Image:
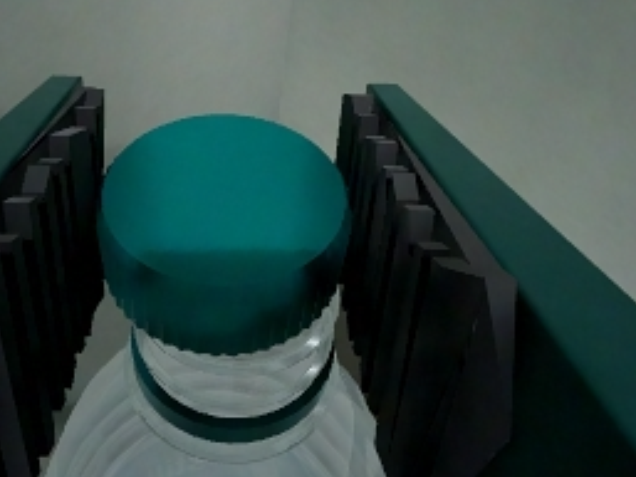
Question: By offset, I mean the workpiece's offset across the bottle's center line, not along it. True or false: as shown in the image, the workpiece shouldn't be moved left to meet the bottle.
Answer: True
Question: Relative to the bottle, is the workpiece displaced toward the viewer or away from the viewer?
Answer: Away from the viewer
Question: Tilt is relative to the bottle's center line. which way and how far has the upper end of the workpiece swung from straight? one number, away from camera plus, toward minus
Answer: -4°
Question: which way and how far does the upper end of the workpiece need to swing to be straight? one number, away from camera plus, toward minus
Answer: +4°
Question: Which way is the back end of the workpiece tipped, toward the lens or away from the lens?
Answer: Toward the lens
